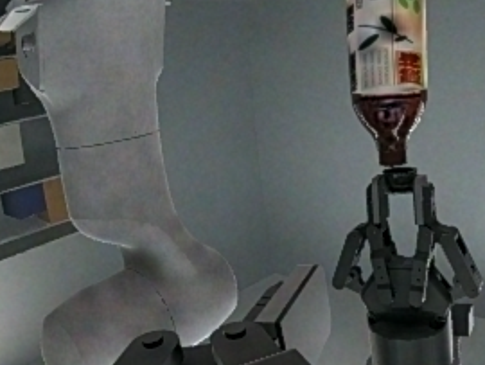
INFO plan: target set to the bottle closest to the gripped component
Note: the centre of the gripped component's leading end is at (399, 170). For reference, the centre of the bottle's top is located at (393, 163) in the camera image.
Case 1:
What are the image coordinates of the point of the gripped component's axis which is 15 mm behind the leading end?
(400, 188)
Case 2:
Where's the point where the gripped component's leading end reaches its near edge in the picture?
(400, 173)
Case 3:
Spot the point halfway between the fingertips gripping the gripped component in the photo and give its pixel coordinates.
(399, 184)
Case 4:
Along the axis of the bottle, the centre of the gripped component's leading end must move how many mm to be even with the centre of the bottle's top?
4.9 mm
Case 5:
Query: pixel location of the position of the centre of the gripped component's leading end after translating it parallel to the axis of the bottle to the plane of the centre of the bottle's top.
(399, 164)
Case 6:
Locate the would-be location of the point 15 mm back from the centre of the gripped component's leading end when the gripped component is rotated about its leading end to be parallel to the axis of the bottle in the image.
(400, 188)
